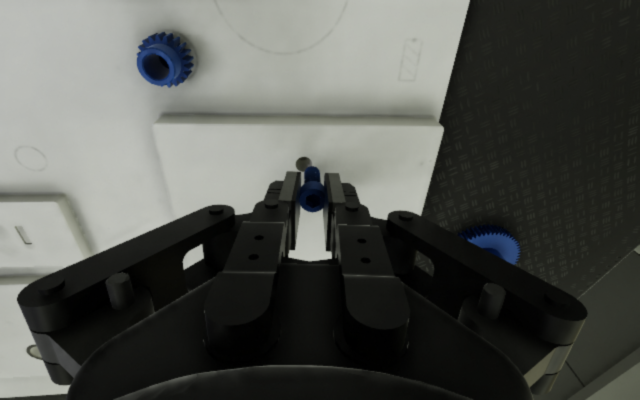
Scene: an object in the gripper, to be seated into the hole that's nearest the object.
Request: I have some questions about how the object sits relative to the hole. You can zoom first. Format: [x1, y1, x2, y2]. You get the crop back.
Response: [260, 130, 360, 230]
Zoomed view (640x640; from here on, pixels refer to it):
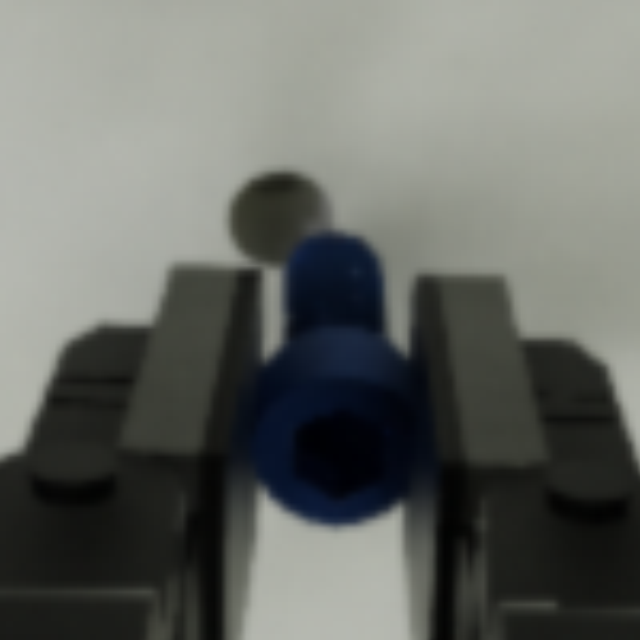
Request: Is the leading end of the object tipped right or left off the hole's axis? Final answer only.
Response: right
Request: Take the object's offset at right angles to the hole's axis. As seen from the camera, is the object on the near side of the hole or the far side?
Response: far
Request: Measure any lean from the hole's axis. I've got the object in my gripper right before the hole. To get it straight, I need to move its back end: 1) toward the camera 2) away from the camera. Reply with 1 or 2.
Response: 2
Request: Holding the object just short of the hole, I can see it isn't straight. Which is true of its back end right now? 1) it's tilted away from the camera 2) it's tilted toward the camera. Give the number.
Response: 2
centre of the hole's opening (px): (281, 221)
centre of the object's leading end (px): (333, 273)
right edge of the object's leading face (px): (383, 268)
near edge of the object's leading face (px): (328, 228)
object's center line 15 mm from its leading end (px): (335, 360)
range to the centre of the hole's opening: 18.1 cm
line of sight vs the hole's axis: 28°
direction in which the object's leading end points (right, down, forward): [-0.03, -0.52, 0.85]
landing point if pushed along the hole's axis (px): (327, 234)
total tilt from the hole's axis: 4°
